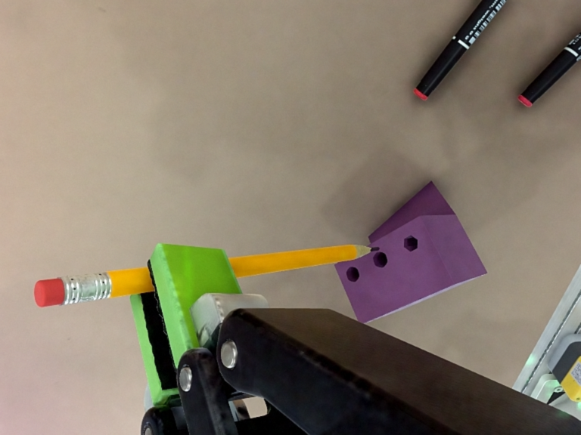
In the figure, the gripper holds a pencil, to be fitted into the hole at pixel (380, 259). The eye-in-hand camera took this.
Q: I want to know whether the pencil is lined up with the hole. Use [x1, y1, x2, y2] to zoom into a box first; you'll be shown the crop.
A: [330, 180, 430, 280]
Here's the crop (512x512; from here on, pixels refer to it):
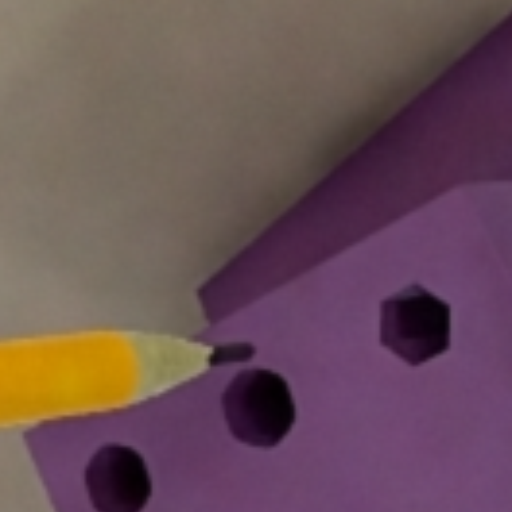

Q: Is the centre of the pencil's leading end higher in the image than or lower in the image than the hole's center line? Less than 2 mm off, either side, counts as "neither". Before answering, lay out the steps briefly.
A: Leading end at (252, 350), hole at (258, 407)
Gap along the axis ≈ 9.1 mm
Pushed straight in, it lands at (296, 344)
Its miss has a component of 56.9 px up in the image
Scale that way ≈ 9.39 px/mm
Offset = 56.9 / 9.39 = 6.1 mm
Answer: Higher

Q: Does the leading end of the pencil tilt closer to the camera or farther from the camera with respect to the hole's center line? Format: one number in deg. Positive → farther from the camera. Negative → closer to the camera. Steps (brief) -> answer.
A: If it were straight, the pencil would be seen about 31° from end-on
It's seen about 31° from end-on
Its back end leans 31 - 31 = 0°
Answer: 0

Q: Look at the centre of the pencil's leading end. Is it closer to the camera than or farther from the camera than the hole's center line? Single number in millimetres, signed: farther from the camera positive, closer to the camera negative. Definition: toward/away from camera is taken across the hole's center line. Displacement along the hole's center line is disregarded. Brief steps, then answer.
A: Leading end at (252, 350), hole at (258, 407)
Gap along the axis ≈ 9.1 mm
Pushed straight in, it lands at (296, 344)
Its miss has a component of 48.8 px closer to the camera
Scale that way ≈ 8.26 px/mm
Offset = 48.8 / 8.26 = 5.9 mm
Answer: -5.9
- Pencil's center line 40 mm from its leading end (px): (21, 381)
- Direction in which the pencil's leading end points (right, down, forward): [0.67, -0.02, 0.74]
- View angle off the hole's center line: 31°
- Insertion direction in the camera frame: [0.67, -0.02, 0.74]
